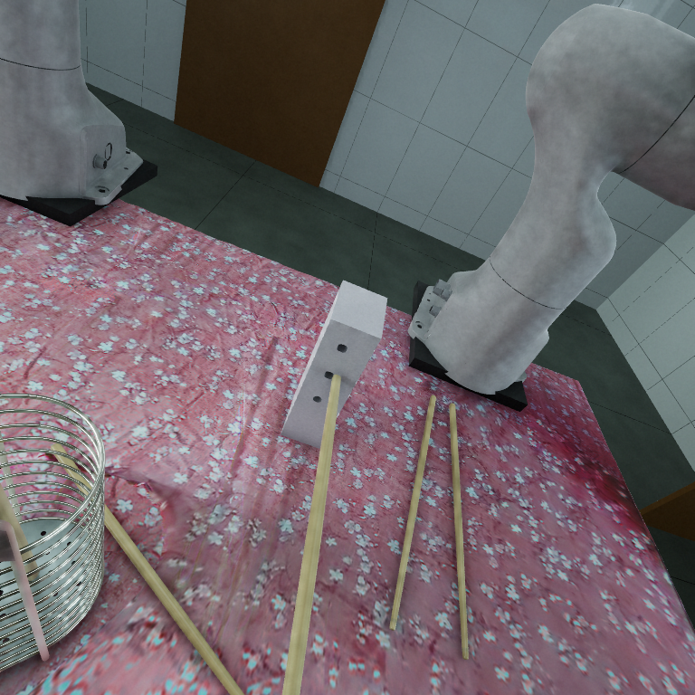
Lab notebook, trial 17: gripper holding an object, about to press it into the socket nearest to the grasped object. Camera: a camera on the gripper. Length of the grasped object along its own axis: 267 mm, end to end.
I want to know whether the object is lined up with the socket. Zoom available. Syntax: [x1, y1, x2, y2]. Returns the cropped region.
[290, 330, 390, 430]
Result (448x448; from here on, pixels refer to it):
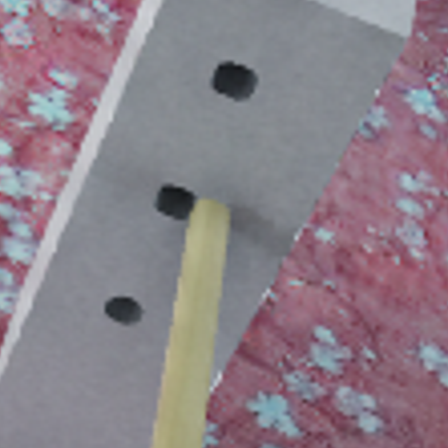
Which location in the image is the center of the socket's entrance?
[176, 202]
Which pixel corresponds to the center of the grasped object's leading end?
[210, 210]
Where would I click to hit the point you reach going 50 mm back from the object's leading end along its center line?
[188, 362]
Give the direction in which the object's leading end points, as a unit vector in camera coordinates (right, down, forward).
[0.05, -0.41, 0.91]
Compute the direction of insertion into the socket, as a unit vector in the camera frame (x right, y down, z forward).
[0.15, -0.62, 0.77]
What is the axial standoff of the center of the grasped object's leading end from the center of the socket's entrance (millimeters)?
3.2 mm
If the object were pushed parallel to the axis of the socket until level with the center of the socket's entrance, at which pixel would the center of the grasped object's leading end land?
[213, 198]
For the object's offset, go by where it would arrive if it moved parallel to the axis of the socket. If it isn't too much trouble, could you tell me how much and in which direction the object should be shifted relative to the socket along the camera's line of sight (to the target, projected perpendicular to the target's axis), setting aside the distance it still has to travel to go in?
3.5 mm away from the camera
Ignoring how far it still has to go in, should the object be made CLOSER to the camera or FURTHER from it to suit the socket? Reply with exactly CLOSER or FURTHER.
FURTHER
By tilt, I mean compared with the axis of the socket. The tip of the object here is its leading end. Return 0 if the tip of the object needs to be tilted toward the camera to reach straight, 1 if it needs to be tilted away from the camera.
0
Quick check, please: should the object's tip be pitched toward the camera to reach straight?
Yes
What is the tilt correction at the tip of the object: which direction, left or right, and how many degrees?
Right, 3°
